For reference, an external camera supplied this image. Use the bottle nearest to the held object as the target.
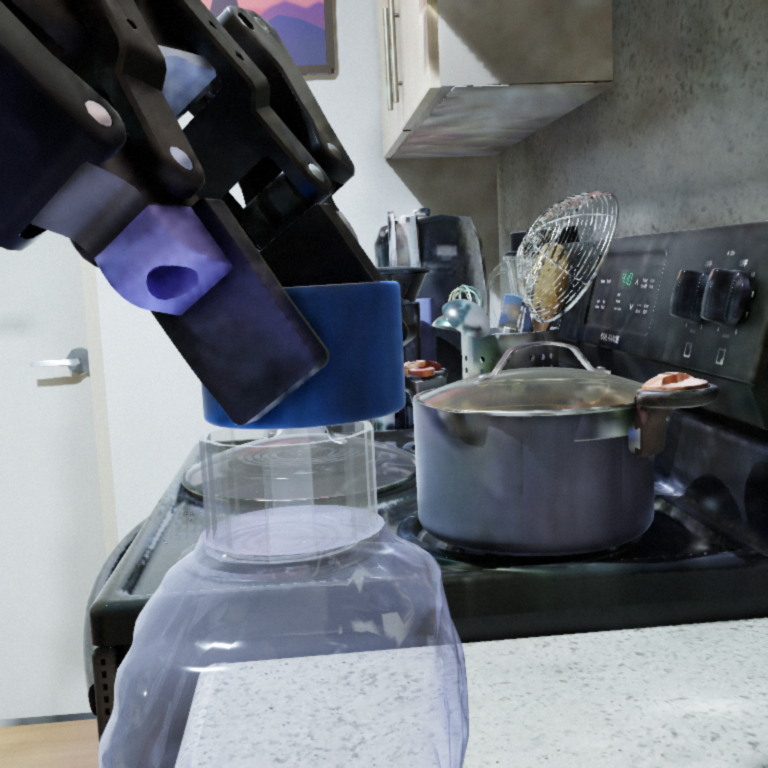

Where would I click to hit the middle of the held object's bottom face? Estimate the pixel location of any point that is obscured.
(305, 414)
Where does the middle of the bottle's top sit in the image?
(286, 430)
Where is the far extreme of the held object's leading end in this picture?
(304, 402)
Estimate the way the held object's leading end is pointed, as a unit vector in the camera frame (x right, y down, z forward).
[0.05, 0.99, 0.11]
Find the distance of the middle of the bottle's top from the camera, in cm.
19.9 cm
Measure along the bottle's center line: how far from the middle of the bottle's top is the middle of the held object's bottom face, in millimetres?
2.9 mm
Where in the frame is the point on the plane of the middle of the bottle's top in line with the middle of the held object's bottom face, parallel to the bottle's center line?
(306, 428)
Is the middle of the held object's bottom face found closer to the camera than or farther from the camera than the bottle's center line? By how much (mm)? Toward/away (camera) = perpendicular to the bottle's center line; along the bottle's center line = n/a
farther, 1.1 mm
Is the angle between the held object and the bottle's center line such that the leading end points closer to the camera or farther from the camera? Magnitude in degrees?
closer, 1°
